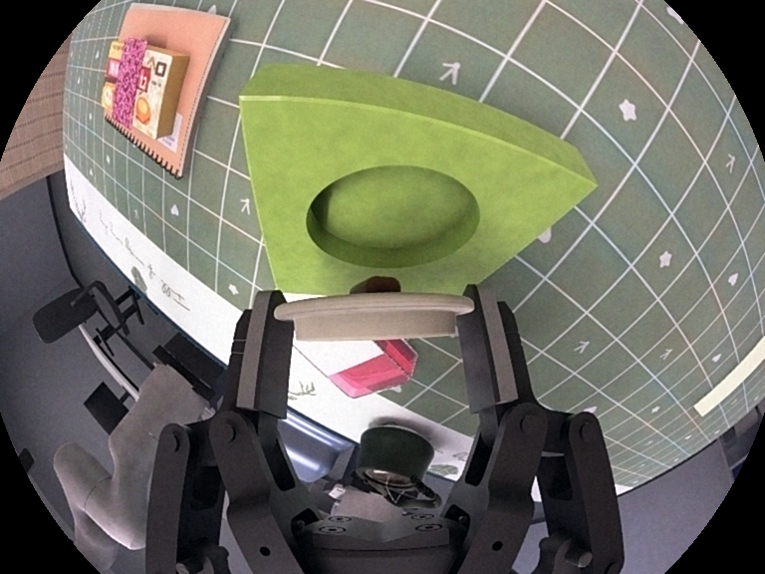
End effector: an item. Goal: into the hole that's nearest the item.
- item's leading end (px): (373, 281)
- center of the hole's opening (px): (393, 229)
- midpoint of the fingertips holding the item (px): (374, 307)
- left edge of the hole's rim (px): (308, 234)
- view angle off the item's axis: 78°
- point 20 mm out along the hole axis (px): (396, 280)
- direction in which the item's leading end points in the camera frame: [-0.04, -0.98, 0.18]
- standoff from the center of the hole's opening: 21.5 mm
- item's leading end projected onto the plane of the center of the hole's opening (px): (372, 224)
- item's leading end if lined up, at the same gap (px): (396, 284)
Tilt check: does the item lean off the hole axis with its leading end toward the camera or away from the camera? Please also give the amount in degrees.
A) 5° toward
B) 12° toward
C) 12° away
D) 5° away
B
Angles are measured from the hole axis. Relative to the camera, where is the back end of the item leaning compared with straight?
Away from the camera
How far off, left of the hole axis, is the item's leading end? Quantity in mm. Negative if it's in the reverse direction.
7.5
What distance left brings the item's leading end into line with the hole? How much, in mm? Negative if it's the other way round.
-7.5
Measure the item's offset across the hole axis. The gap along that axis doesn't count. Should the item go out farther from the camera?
Yes
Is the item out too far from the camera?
No
